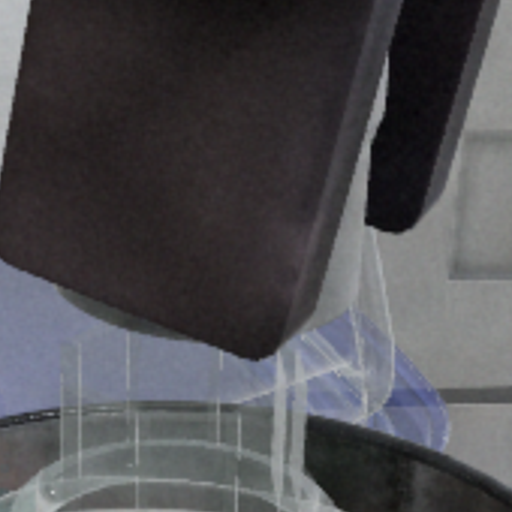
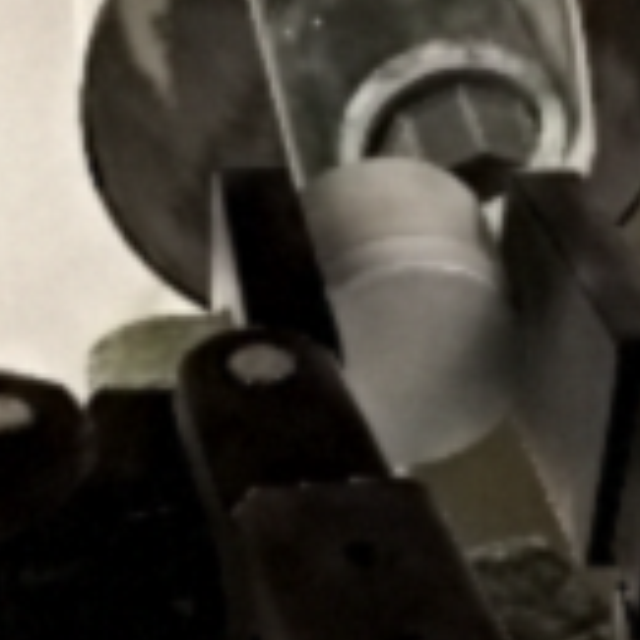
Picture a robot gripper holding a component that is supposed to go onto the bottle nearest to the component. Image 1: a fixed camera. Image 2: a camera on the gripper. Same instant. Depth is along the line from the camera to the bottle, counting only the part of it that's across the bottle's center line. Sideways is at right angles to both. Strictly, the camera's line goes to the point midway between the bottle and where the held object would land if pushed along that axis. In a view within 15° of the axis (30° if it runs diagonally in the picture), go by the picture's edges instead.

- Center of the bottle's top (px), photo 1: [182, 363]
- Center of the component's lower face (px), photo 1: [202, 277]
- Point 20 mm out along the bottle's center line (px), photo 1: [192, 89]
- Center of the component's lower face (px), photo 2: [375, 255]
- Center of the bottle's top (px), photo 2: [480, 217]
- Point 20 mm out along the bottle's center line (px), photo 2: [528, 342]
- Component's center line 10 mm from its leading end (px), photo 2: [392, 315]
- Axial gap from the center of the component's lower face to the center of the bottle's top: 0.0016 m
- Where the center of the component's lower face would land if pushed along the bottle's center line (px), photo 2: [373, 246]
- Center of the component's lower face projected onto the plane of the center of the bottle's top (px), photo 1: [202, 297]

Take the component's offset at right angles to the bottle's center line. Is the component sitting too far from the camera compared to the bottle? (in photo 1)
Yes

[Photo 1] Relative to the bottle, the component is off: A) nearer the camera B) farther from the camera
B

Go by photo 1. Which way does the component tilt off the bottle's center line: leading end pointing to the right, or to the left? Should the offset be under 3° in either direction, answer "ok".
ok

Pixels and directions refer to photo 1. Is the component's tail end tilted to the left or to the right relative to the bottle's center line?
Right

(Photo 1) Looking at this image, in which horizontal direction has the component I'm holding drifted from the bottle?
To the right.

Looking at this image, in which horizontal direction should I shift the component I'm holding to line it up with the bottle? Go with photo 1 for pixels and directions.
To the left.

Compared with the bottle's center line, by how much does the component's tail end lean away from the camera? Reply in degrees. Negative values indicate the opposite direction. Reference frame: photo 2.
-2
